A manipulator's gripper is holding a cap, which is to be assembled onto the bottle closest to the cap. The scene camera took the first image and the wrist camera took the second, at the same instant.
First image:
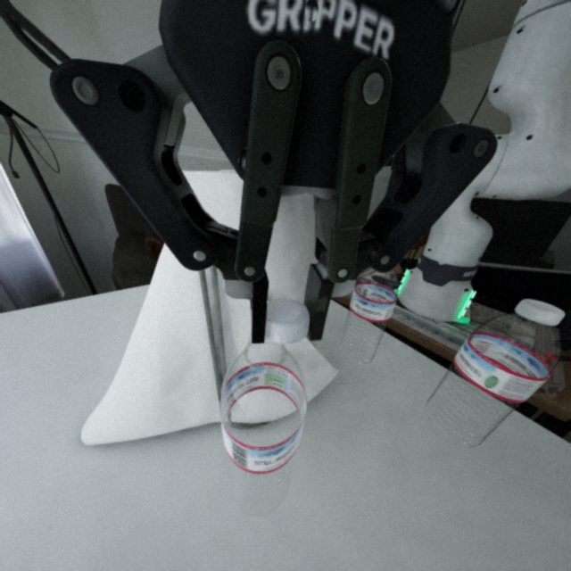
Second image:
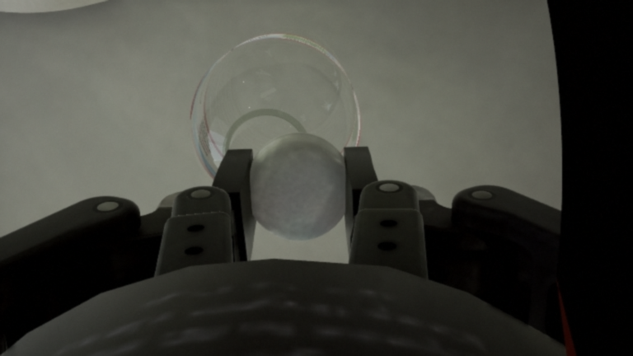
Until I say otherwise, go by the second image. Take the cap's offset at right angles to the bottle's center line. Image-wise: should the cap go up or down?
Up

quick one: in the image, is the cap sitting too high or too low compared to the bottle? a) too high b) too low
b

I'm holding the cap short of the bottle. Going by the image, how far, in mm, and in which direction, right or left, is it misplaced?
10.3 mm, right
